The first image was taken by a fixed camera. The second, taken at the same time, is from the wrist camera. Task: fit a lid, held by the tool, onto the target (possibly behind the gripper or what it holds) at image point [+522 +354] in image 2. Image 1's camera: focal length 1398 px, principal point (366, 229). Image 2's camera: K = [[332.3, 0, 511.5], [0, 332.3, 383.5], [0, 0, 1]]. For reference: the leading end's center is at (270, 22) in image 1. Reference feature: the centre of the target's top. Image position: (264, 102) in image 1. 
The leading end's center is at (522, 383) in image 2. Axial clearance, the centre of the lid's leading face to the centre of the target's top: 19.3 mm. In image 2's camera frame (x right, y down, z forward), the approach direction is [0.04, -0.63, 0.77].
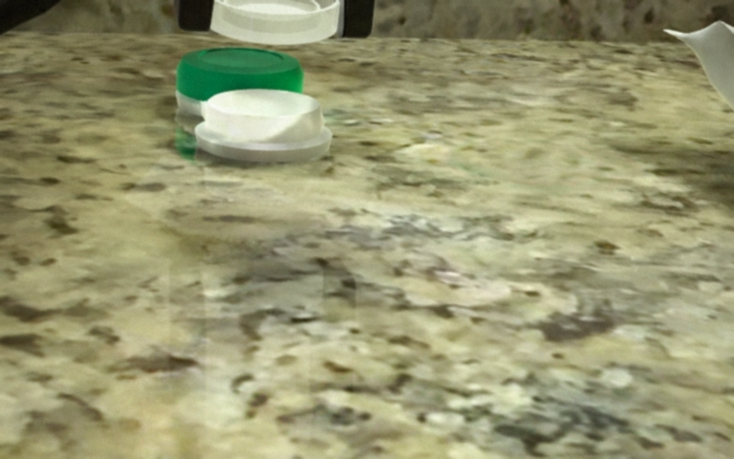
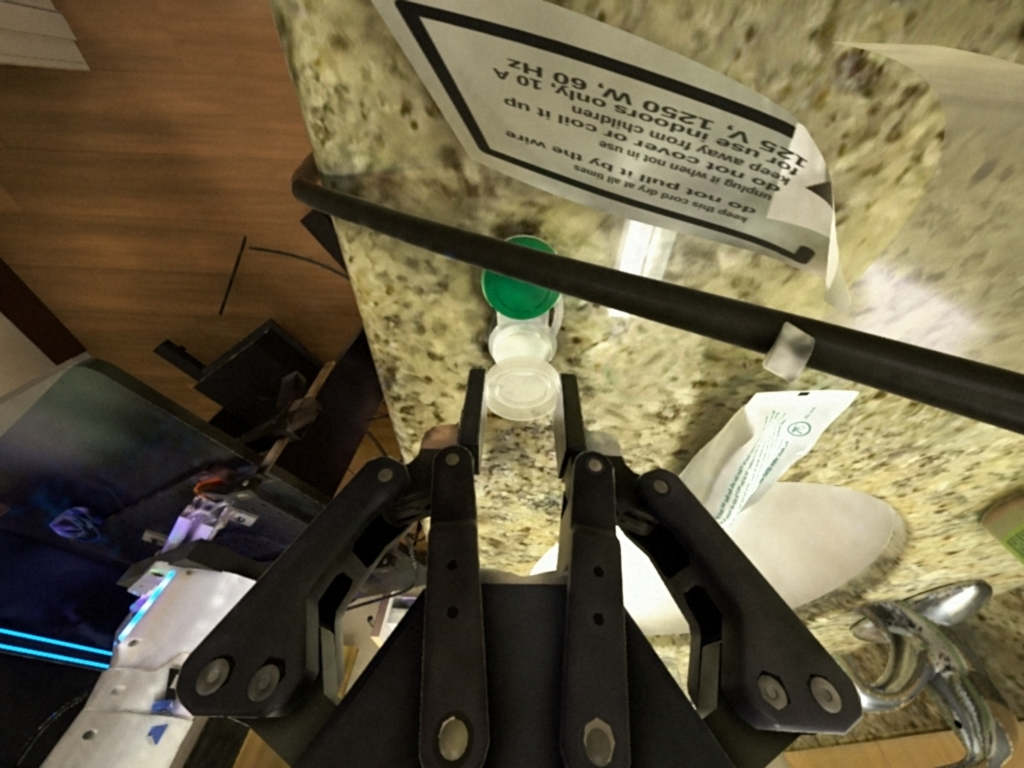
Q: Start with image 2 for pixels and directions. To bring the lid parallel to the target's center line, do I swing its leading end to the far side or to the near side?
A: Far side
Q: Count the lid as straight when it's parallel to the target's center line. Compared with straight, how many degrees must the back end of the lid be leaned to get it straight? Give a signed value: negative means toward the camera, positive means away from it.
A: -6°
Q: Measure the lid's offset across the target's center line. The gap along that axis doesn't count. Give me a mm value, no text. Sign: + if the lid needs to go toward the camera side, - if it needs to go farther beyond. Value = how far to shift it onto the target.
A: 1.7
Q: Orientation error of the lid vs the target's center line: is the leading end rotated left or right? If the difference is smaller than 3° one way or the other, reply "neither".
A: neither
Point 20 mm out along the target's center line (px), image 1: (268, 17)
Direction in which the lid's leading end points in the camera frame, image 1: [-0.09, 0.90, 0.44]
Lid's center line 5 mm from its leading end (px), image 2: (522, 392)
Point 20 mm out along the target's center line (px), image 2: (521, 381)
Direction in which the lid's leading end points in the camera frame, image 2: [0.04, -0.72, 0.70]
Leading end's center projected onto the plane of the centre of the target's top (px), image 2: (522, 357)
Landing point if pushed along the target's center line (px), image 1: (267, 103)
